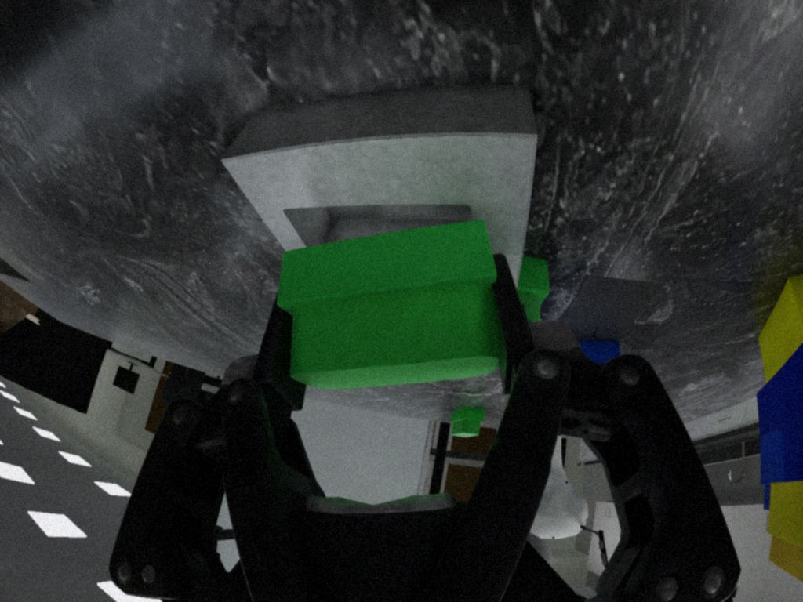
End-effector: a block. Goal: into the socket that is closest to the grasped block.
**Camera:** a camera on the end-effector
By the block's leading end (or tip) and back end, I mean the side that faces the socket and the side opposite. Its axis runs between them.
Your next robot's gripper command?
Swing the block's back end 14 deg left, pivoting on its leading end. Shift the block 5 mm left and 3 mm away from the camera. Then guide it straight in.
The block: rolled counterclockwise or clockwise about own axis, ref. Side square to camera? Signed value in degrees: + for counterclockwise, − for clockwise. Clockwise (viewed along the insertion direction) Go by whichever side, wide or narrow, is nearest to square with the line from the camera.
11
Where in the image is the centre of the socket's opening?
(379, 237)
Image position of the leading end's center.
(389, 260)
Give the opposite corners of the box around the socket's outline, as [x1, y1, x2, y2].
[281, 204, 473, 267]
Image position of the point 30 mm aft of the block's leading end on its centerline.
(393, 347)
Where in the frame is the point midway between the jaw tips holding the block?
(393, 281)
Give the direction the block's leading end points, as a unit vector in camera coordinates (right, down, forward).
[-0.06, -0.91, 0.41]
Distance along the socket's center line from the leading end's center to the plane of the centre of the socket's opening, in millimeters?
10 mm
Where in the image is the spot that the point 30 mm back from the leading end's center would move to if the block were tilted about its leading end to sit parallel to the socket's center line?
(369, 344)
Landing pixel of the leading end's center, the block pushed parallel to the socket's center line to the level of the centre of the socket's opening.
(394, 236)
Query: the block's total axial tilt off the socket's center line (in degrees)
14 deg
